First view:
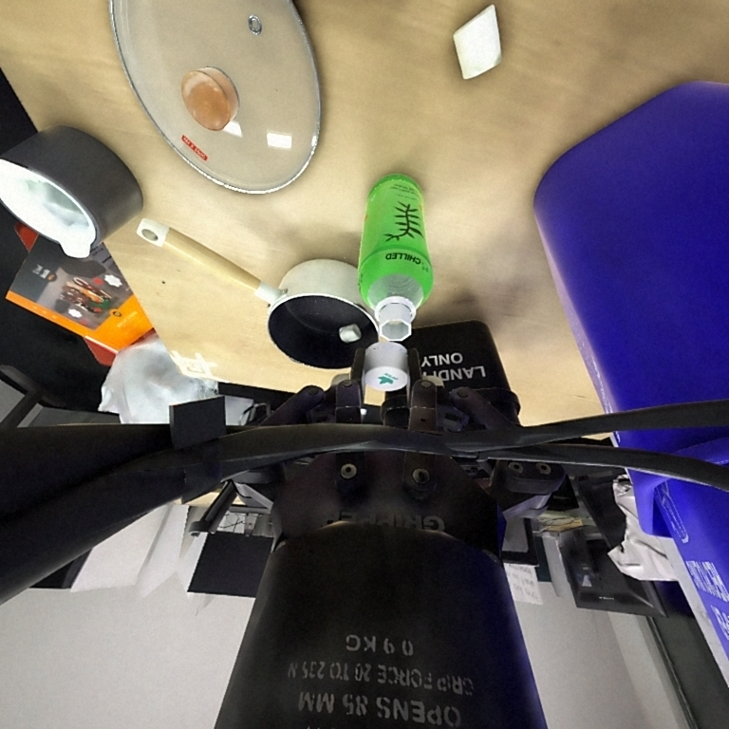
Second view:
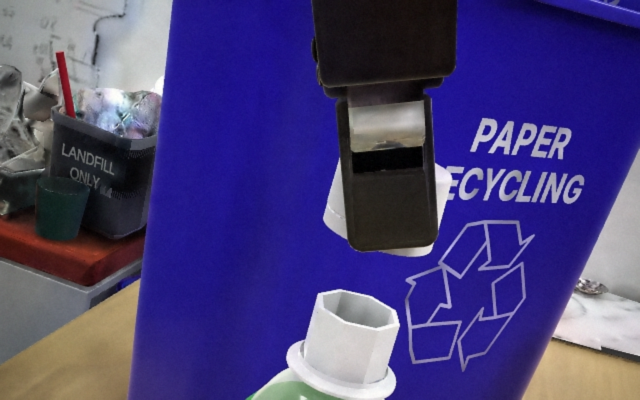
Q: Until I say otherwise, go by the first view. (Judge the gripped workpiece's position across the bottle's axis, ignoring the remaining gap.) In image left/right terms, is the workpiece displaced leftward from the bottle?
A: Yes

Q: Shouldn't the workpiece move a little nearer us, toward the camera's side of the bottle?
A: No
